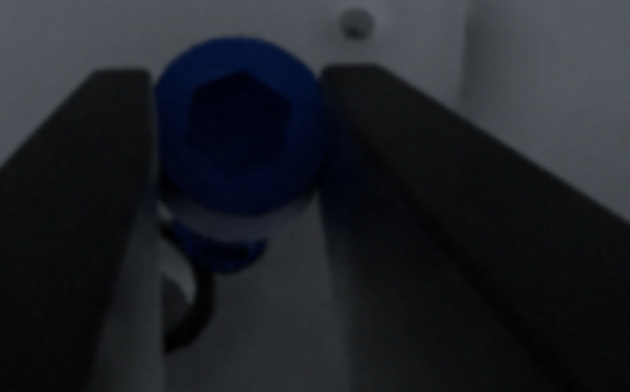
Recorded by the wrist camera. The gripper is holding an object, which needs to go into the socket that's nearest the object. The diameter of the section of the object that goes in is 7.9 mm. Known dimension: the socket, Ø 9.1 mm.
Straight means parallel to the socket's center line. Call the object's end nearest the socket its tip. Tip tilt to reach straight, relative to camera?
8° toward the camera.

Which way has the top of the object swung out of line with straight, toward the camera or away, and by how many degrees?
Toward the camera, 8°

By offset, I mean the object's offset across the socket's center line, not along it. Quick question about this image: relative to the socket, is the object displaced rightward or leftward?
It's displaced rightward.

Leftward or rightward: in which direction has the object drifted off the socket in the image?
Rightward

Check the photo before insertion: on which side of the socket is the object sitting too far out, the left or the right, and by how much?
The right, 6.5 mm

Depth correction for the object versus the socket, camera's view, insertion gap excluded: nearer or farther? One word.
nearer

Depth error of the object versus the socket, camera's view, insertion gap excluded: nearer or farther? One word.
farther

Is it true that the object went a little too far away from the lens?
Yes
